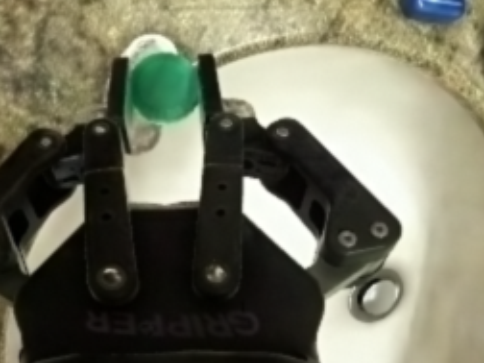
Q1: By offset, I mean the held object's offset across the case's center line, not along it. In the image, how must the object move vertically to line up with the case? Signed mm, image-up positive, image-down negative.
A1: +15 mm
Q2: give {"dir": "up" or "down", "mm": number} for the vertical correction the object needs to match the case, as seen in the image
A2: {"dir": "up", "mm": 15}
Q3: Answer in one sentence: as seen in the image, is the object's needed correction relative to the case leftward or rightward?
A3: Its needed correction is leftward.
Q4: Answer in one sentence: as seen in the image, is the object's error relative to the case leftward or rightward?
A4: Its error is rightward.
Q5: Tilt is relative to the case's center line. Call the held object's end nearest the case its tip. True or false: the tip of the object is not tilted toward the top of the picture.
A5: True
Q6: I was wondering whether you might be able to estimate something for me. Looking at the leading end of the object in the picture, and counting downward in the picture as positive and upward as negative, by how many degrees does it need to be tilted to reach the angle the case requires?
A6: -8°
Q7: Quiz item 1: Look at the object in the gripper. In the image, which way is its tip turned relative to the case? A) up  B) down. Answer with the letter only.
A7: B
